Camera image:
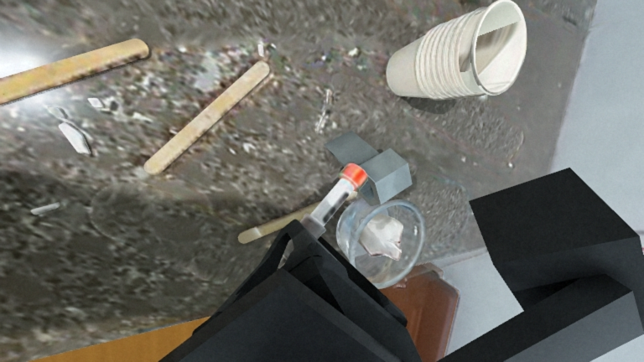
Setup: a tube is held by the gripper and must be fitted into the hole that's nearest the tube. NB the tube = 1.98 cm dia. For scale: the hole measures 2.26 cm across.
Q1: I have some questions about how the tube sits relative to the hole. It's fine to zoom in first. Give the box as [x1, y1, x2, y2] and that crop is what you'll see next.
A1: [250, 90, 410, 250]
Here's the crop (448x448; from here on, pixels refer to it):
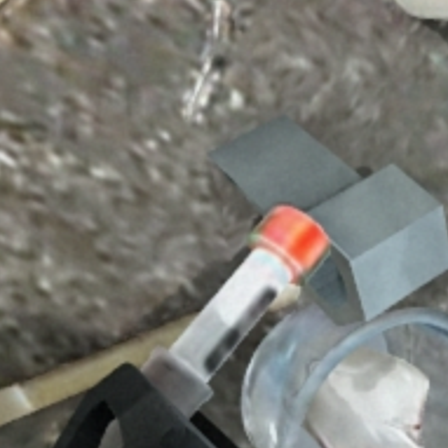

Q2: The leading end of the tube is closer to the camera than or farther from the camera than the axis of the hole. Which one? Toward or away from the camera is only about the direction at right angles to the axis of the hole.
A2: closer

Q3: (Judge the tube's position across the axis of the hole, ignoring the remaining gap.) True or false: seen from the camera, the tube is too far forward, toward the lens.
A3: True

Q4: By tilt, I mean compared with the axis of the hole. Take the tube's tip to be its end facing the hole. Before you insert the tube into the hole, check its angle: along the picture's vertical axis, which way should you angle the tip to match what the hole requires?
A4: Down

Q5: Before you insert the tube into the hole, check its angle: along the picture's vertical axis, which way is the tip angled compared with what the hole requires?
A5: Up

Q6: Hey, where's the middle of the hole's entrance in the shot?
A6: (321, 273)

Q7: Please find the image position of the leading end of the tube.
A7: (303, 227)

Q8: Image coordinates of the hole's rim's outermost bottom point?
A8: (341, 306)

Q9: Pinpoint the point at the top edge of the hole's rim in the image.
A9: (300, 240)

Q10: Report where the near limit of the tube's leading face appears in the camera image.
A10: (315, 219)

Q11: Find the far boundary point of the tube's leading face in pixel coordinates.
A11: (293, 234)

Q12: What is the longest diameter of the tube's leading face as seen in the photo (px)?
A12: 73 px

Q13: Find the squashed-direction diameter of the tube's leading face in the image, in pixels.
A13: 26 px

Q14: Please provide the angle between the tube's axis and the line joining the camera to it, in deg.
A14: 69 degrees

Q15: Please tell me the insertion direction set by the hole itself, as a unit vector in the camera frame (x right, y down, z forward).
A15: [0.84, -0.47, 0.28]

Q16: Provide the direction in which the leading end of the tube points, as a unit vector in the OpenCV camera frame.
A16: [0.64, -0.73, 0.23]

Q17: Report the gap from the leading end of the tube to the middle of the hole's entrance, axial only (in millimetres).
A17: 4.1 mm

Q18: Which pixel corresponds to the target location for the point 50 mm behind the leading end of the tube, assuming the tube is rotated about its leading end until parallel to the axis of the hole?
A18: (147, 318)

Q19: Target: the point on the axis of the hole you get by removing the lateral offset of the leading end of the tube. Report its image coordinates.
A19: (310, 280)

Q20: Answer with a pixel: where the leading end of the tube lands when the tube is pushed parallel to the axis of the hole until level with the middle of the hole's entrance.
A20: (315, 220)

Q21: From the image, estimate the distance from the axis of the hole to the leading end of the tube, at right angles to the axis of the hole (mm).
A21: 20.7 mm
